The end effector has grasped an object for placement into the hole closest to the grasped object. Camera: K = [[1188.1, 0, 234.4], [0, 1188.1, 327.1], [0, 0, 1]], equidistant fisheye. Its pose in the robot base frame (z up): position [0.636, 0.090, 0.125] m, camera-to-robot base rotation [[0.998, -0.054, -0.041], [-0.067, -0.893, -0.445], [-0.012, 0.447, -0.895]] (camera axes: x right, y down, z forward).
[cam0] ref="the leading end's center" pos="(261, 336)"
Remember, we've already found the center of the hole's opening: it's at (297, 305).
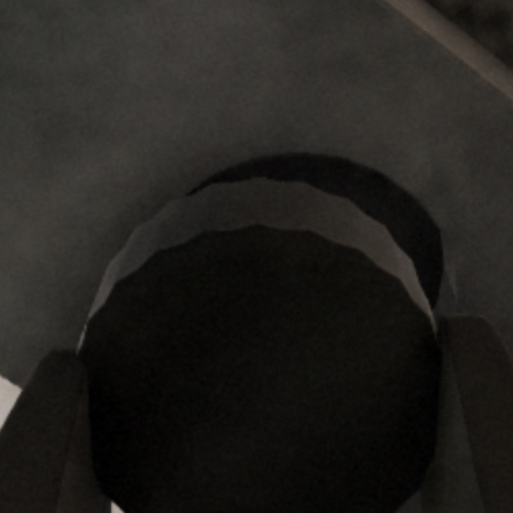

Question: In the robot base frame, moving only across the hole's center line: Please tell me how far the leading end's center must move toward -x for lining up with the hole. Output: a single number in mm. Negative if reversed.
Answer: -3.0

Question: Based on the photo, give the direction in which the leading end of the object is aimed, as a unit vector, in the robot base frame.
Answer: [0.00, -0.06, -1.00]

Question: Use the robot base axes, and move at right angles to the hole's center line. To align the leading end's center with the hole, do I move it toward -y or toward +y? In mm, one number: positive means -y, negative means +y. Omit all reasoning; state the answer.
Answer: 2.8

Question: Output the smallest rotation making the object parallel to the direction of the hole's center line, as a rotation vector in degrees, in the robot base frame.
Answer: [4, 0, 0]

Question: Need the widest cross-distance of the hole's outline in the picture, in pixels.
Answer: 321

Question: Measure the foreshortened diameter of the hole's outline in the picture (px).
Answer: 289

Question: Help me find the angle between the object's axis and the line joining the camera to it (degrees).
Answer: 23

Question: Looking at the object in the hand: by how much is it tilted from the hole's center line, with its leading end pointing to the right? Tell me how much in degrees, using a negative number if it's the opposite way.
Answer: 0

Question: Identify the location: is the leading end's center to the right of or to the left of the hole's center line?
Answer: left

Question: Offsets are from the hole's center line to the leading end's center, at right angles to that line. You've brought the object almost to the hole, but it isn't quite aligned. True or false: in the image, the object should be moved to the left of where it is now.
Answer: False

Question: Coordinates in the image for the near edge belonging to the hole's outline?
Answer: (290, 151)

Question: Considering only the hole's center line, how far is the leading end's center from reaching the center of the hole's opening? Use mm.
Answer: 10.9 mm

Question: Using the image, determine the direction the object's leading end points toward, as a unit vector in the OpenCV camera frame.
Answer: [0.02, -0.39, 0.92]

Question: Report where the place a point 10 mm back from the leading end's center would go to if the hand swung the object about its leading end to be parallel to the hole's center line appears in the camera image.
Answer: (262, 402)

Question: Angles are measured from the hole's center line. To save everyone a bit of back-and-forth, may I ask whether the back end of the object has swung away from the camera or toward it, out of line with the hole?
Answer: Toward

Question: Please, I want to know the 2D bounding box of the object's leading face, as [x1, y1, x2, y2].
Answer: [93, 173, 429, 482]

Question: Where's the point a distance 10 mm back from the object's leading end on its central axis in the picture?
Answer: (261, 394)

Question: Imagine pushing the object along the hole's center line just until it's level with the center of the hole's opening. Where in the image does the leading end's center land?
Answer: (260, 277)

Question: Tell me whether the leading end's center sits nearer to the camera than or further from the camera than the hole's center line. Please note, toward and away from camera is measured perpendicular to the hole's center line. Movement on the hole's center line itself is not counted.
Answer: nearer

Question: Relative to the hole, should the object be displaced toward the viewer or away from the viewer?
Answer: Away from the viewer
